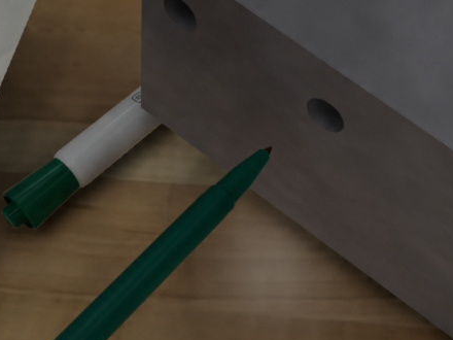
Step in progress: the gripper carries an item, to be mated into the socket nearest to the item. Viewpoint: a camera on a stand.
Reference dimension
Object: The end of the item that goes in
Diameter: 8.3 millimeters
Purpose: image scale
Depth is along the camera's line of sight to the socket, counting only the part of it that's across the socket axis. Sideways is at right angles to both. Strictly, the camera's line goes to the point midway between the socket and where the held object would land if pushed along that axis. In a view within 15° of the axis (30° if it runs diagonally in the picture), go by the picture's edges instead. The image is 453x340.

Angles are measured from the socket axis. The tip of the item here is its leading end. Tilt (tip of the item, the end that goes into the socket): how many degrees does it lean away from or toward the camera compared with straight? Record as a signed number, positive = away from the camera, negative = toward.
6°
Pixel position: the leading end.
(271, 147)
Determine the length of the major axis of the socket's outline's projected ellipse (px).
44 px
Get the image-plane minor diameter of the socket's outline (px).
24 px
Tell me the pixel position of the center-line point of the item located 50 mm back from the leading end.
(146, 274)
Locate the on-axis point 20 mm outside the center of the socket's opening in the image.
(283, 164)
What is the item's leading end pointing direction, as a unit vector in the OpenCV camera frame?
[0.58, -0.59, 0.55]
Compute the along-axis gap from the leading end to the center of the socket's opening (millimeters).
17 mm
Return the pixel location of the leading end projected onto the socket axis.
(288, 157)
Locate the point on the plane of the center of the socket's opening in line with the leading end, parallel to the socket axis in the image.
(308, 105)
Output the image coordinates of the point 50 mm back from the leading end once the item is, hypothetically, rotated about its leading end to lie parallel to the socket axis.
(148, 286)
